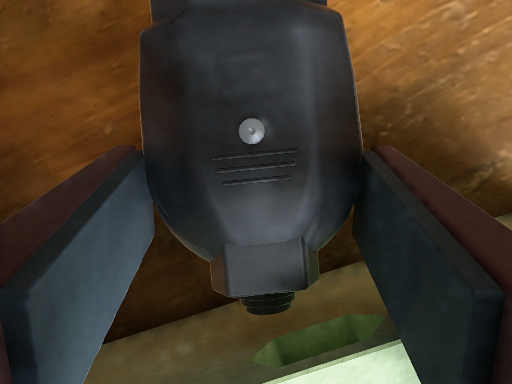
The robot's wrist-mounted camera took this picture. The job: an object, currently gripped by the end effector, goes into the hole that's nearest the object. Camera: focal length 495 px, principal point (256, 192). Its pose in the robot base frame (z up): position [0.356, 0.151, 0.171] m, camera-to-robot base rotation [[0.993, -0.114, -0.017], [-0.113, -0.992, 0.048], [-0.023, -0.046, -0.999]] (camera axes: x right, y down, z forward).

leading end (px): (268, 308)
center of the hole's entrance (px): (317, 338)
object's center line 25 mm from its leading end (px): (256, 189)
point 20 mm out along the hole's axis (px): (283, 235)
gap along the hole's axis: 6.0 mm
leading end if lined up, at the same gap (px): (307, 307)
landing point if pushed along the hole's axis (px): (277, 336)
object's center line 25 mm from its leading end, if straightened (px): (232, 195)
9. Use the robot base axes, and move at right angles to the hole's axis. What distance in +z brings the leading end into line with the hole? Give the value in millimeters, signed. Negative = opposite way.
11.1
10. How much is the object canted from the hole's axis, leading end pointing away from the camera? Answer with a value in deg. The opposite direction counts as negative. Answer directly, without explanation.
5.9
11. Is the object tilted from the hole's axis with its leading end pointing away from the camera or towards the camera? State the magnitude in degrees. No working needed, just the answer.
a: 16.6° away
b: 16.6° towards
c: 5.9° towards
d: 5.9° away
d
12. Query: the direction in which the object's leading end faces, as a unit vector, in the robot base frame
[-0.02, -1.00, -0.10]
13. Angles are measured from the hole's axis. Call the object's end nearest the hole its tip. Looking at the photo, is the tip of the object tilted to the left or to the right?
To the left.
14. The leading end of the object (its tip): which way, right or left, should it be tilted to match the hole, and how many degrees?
Right, 12.2°
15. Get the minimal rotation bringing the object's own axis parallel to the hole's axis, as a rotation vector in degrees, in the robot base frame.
[-5, -1, 12]
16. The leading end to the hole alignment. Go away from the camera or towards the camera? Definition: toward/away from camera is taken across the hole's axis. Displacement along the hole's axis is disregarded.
towards
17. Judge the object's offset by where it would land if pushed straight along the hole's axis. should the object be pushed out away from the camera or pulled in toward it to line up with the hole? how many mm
pulled in toward the camera, 11.2 mm
